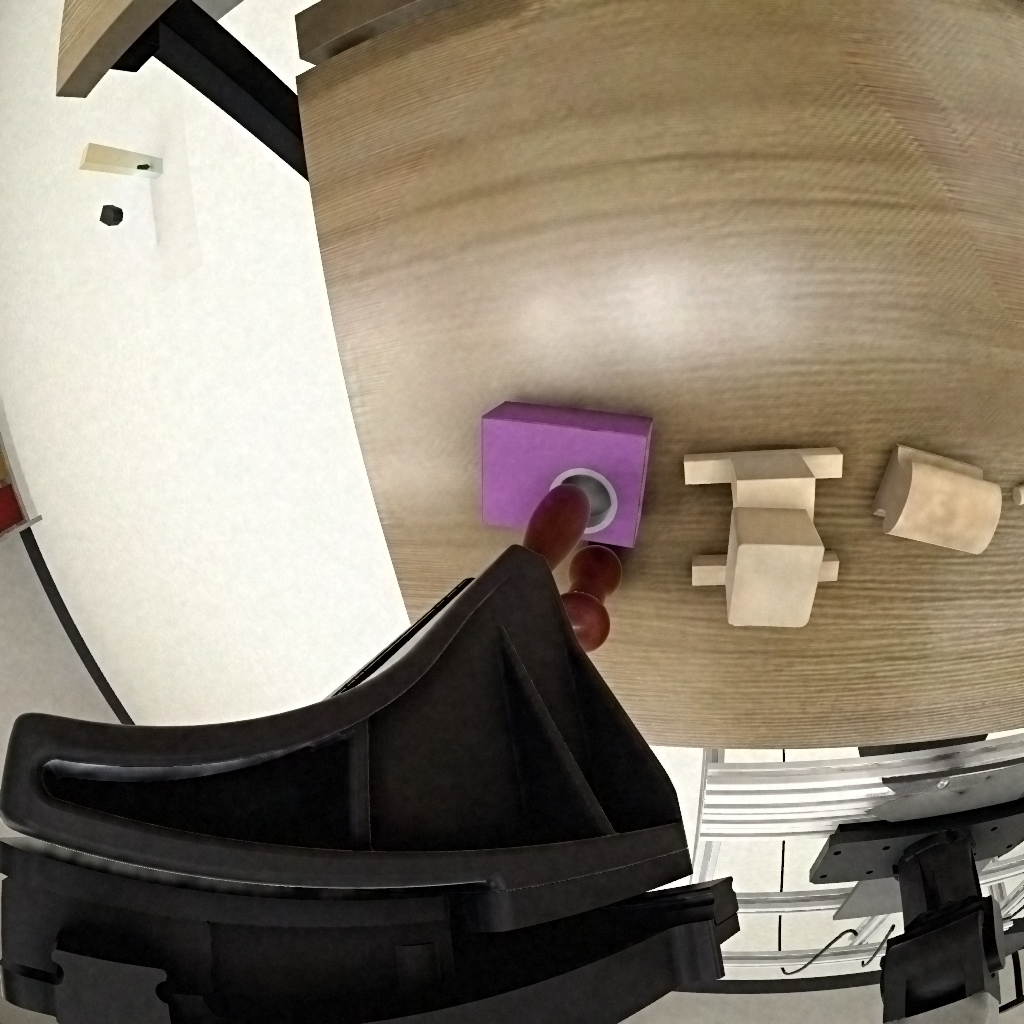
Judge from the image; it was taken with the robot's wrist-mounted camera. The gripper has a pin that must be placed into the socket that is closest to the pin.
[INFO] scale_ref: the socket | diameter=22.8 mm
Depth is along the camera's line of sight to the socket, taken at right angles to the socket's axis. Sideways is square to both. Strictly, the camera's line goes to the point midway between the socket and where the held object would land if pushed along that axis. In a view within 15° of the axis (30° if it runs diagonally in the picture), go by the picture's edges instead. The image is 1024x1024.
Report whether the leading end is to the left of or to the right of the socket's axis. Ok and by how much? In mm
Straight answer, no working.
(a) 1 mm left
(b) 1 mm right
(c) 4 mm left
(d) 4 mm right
c
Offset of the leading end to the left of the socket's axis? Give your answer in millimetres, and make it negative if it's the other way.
4
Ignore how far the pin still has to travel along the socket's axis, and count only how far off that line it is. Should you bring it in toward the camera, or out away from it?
Out away from it
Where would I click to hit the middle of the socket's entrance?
[582, 501]
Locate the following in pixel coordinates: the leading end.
[569, 503]
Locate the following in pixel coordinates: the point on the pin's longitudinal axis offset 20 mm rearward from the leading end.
[556, 526]
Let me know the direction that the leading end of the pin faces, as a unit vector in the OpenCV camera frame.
[0.32, -0.41, 0.85]
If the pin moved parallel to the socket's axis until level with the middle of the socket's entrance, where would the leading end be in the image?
[574, 494]
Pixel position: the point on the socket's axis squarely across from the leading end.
[577, 510]
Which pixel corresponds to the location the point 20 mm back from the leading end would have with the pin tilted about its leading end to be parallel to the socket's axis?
[556, 526]
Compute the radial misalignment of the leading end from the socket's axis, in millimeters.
4
